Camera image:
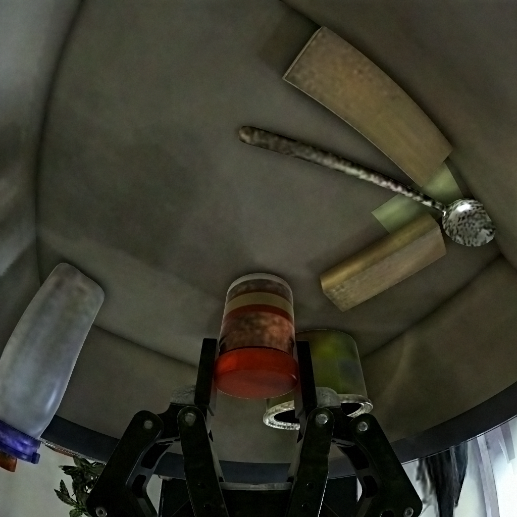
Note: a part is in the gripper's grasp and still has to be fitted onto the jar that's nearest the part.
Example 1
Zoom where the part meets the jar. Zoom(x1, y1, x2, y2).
zoom(180, 310, 320, 450)
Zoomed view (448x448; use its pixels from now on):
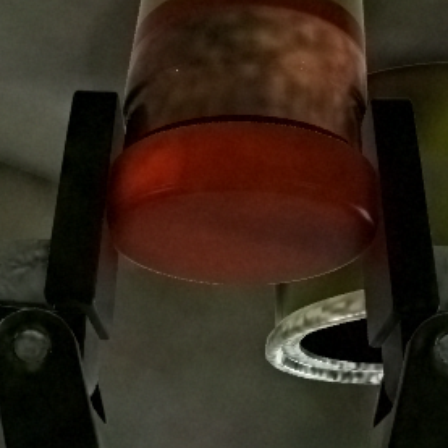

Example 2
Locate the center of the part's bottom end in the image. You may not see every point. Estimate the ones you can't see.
(242, 186)

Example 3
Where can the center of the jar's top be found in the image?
(241, 174)

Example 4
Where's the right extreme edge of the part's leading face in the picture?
(376, 186)

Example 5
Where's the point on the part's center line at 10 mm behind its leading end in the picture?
(241, 242)

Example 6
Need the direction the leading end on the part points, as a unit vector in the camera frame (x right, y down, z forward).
[0.01, -0.63, 0.77]

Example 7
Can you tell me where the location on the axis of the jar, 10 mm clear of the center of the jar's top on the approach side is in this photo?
(240, 229)

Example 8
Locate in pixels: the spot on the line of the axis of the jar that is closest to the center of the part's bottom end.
(240, 187)

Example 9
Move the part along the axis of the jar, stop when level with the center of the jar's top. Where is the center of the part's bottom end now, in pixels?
(242, 172)

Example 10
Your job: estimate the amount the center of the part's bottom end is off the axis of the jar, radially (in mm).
1 mm
